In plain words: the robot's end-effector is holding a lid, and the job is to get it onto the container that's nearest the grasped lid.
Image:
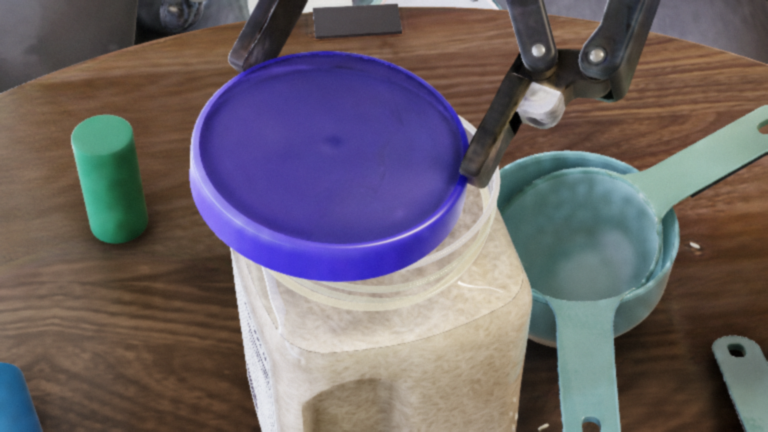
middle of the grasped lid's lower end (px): [329, 174]
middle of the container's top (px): [374, 175]
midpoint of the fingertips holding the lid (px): [336, 157]
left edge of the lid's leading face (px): [189, 170]
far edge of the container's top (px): [370, 91]
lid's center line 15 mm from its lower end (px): [331, 144]
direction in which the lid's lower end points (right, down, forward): [-0.08, 0.65, 0.75]
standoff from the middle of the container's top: 10 mm
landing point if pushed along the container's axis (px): [330, 194]
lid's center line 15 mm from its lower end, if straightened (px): [327, 143]
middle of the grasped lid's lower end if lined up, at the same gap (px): [374, 154]

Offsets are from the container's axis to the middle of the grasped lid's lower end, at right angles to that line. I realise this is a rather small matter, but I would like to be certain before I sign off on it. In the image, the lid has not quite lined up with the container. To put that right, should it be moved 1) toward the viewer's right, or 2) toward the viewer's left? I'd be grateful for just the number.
1

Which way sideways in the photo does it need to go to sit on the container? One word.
right

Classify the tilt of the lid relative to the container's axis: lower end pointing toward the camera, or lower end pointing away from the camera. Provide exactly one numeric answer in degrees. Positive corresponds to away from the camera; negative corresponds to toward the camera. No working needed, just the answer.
2

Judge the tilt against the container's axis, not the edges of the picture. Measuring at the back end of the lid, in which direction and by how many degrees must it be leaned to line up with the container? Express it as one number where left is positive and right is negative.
+5°

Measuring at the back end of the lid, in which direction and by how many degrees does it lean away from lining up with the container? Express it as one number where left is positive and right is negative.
-5°

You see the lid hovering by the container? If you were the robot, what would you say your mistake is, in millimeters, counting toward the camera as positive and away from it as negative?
+9 mm

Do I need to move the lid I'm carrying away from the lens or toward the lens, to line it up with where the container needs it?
I need to move it away from the lens.
